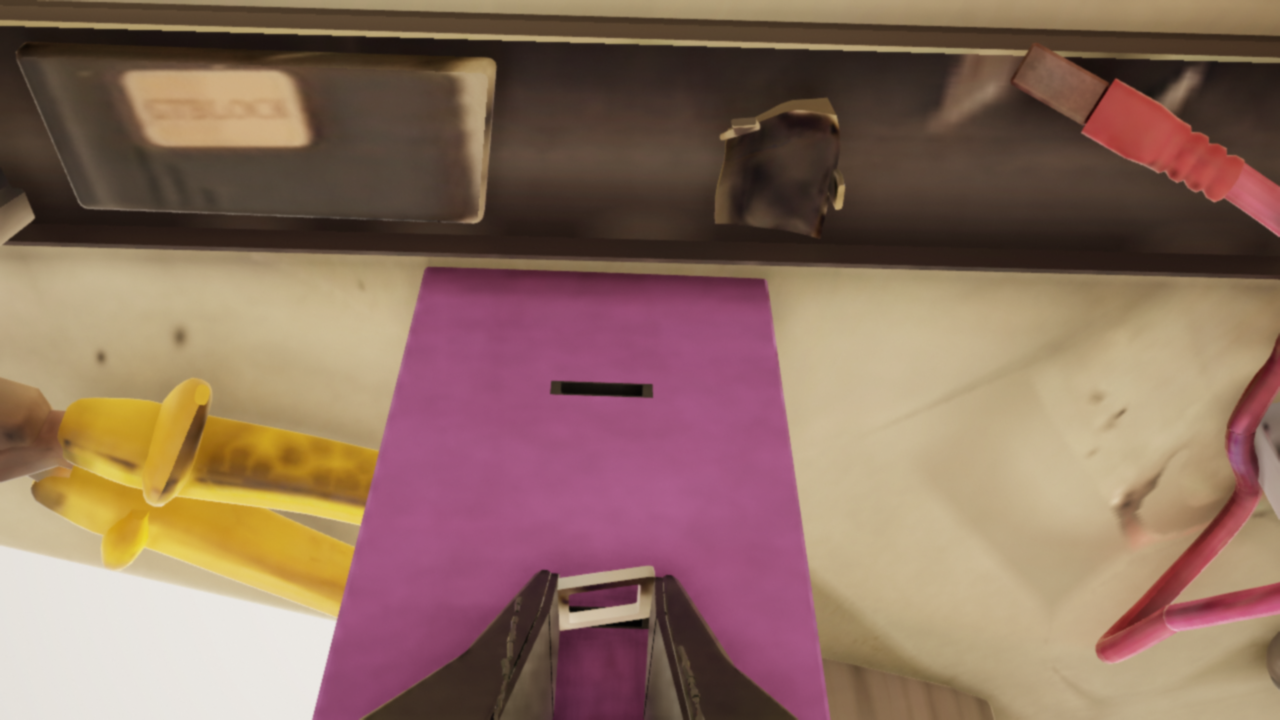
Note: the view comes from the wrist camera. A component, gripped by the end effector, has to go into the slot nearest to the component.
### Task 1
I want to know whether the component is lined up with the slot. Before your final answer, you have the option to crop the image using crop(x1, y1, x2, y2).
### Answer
crop(510, 500, 730, 720)
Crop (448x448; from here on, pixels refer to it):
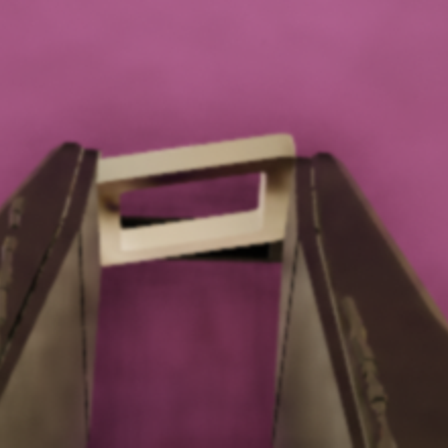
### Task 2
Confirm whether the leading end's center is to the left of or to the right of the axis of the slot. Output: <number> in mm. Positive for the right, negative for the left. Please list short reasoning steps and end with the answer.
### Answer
Leading end at [189, 242], slot at [168, 238]
Gap along the axis ≈ 7.5 mm
Pushed straight in, it lands at [187, 304]
Its miss has a component of 21.2 px to the right
Scale that way ≈ 13.79 px/mm
Offset = 21.2 / 13.79 = 1.5 mm
Answer: 1.5
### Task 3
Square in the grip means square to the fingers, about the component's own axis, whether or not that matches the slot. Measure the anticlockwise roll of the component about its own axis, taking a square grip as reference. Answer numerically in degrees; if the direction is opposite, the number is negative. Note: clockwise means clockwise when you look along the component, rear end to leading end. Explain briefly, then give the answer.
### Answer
Across its leading end, its midline runs from [92, 256] to [286, 228]
Square in the fingers, that would run from [91, 236] to [288, 248]
So it's rolled about 13° anticlockwise
Answer: 13
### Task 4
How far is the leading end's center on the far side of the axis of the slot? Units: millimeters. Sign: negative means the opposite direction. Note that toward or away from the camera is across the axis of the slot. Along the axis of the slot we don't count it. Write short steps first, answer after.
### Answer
Leading end at [189, 242], slot at [168, 238]
Gap along the axis ≈ 7.5 mm
Pushed straight in, it lands at [187, 304]
Its miss has a component of 65.5 px nearer to the camera
Scale that way ≈ 11.69 px/mm
Offset = 65.5 / 11.69 = 5.6 mm
Answer: -5.6
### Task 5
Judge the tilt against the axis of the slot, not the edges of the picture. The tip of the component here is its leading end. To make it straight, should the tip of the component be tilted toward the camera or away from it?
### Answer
The tip should be tilted 12° toward the camera.
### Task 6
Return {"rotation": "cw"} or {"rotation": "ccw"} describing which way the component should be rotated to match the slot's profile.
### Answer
{"rotation": "cw"}
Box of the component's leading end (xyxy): [90, 217, 288, 267]
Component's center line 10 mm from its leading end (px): [193, 180]
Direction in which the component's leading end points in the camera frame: [-0.05, 0.60, 0.80]
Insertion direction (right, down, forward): [-0.05, 0.75, 0.66]
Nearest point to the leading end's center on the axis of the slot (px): [170, 175]
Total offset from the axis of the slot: 5.8 mm
